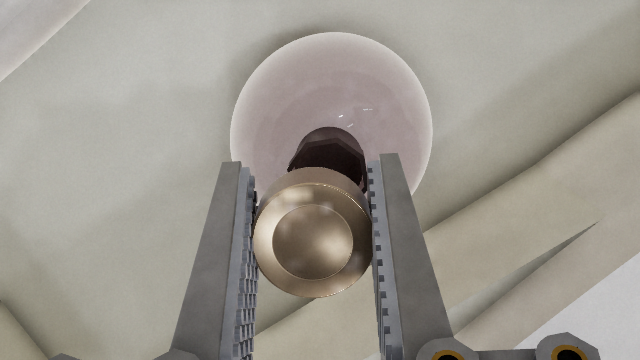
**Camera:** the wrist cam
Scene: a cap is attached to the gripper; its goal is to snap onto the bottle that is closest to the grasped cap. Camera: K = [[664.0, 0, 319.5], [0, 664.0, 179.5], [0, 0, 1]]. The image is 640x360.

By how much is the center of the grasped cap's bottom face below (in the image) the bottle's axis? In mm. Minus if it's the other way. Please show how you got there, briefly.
Leading end at [313, 221], bottle at [328, 178]
Gap along the axis ≈ 22.4 mm
Pushed straight on, it lands at [316, 199]
Its miss has a component of 21.3 px toward the bottom of the picture
Scale that way ≈ 3.41 px/mm
Offset = 21.3 / 3.41 = 6.2 mm
Answer: 6.2
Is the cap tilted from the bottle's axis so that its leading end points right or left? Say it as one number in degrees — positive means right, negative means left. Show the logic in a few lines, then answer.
Leading end at [313, 221]
10 mm back along its center line: [313, 236]
If it were straight, that would be at [312, 233]
The difference has a component of 0.7 px right
At about 4.18 px/mm, that's 0.7 / 4.18 = 0.2 mm
Its rear end leans asin(0.2 / 10) = 1° that way, so its leading end points left
Answer: -1
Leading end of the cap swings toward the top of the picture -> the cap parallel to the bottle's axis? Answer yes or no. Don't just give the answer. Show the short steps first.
Leading end at [313, 221]
10 mm back along its center line: [313, 236]
If it were straight, that would be at [312, 233]
The difference has a component of 3.0 px toward the bottom of the picture
At about 4.0 px/mm, that's 3.0 / 4.0 = 0.8 mm
Its rear end leans asin(0.8 / 10) = 5° that way, so its leading end points toward the top of the picture
Answer: No
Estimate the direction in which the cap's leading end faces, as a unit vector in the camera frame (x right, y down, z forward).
[0.01, -0.29, 0.96]
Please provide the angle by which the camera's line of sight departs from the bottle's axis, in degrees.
13°
